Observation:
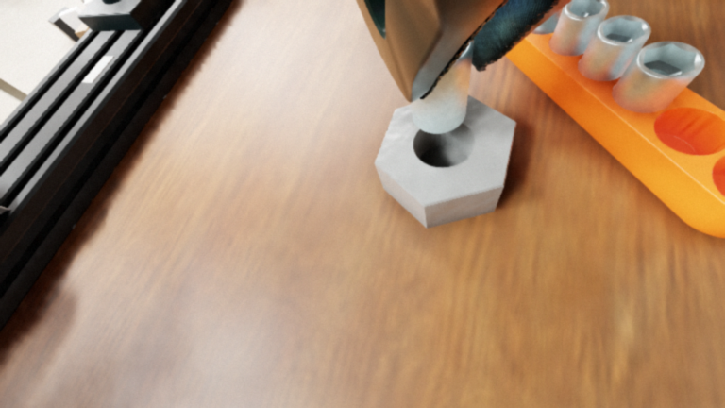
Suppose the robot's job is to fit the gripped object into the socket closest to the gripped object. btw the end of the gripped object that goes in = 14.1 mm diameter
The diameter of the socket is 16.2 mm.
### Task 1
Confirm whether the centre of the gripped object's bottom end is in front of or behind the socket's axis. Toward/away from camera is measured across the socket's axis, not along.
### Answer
behind
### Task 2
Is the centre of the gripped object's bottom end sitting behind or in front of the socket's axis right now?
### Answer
behind
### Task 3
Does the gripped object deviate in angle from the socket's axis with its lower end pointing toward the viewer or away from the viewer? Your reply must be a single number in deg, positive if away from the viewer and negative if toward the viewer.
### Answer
1
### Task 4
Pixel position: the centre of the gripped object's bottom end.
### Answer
(438, 113)
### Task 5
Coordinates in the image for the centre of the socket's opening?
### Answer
(443, 142)
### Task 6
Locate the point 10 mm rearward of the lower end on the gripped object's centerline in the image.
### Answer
(439, 85)
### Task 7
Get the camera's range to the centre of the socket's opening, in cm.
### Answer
8.4 cm
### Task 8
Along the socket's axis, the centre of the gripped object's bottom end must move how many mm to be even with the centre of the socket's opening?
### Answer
4.7 mm
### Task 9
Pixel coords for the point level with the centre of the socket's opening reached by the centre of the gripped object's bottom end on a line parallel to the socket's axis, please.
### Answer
(438, 125)
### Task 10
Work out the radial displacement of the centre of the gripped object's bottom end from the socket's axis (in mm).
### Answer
6.0 mm
